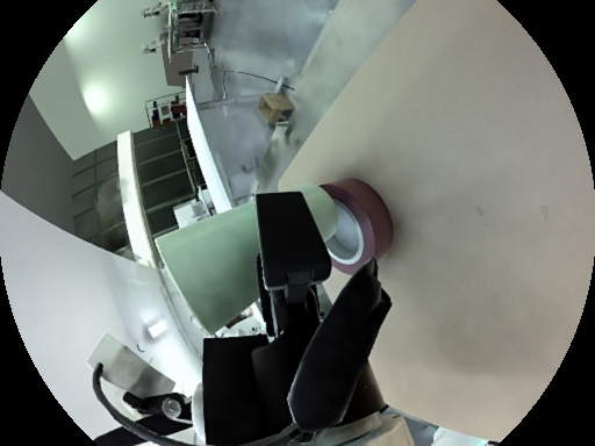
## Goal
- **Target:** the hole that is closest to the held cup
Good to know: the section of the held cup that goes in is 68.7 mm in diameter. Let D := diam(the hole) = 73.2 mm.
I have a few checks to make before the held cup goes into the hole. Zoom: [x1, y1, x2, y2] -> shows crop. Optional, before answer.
[170, 80, 430, 340]
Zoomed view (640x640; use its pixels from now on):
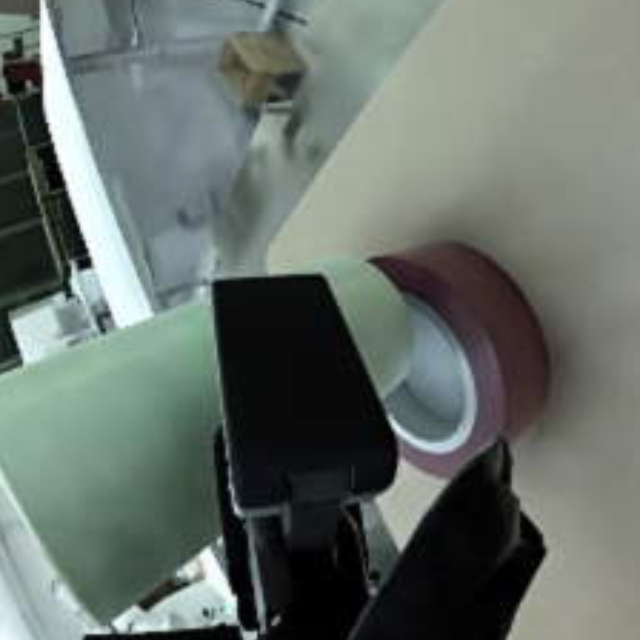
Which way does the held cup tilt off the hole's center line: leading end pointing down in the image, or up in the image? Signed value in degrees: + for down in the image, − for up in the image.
-6.1
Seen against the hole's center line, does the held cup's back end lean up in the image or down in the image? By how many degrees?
down, 6.1°
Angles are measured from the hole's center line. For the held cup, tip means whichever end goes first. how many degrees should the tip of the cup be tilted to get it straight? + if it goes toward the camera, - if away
+8.3°
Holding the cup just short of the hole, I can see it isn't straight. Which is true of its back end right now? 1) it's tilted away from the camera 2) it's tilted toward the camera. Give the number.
2
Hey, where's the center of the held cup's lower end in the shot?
[358, 322]
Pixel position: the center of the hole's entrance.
[408, 374]
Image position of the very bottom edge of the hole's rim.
[439, 442]
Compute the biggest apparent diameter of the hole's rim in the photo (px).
151 px
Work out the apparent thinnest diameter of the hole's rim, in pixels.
88 px
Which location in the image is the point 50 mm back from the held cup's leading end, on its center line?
[276, 369]
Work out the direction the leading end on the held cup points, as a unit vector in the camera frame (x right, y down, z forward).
[0.71, -0.41, 0.58]
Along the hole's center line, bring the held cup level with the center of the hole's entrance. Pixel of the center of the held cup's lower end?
[387, 310]
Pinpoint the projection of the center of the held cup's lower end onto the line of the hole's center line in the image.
[381, 388]
